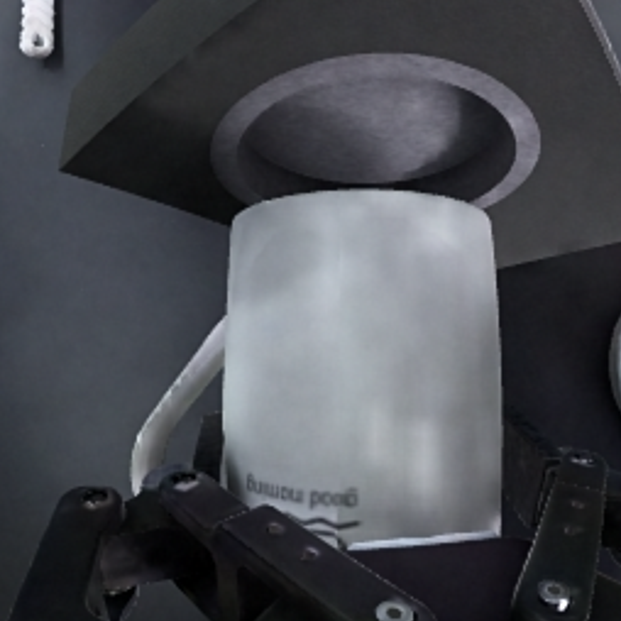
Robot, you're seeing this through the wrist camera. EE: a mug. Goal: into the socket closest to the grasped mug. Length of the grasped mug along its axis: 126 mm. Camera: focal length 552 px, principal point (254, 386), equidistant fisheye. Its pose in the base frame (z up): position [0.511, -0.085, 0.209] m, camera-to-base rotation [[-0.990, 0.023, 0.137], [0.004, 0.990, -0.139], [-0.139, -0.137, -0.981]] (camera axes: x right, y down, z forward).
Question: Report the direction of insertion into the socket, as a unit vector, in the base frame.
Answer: [0.00, -1.00, 0.00]
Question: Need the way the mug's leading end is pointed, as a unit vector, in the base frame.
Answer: [-0.02, -0.97, 0.25]
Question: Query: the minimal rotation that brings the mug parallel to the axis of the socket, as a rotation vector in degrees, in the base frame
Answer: [15, 0, 1]
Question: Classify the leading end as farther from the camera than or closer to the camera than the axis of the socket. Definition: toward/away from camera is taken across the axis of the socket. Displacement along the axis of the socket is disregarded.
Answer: farther
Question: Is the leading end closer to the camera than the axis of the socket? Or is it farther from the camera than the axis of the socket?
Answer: farther
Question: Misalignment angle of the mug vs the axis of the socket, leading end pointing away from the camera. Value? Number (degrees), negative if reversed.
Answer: -15
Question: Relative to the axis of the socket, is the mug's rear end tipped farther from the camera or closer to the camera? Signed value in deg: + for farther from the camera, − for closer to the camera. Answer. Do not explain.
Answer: 15
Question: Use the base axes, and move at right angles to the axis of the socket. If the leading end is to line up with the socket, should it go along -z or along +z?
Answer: +z
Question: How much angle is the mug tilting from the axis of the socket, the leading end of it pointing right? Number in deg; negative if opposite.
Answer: 2
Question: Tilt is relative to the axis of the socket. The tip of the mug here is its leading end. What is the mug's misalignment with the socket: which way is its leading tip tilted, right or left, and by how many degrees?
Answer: Right, 2 degrees
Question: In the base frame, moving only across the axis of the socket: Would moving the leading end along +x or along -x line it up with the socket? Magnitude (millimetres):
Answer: 5 mm -x
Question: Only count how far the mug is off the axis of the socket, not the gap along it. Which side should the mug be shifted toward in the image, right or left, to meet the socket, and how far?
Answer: Right, 6 mm
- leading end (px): (362, 217)
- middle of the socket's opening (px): (379, 164)
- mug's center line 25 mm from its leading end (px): (364, 308)
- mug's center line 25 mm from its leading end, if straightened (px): (367, 304)
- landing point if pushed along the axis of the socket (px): (359, 186)
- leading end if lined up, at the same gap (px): (382, 197)
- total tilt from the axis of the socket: 15°
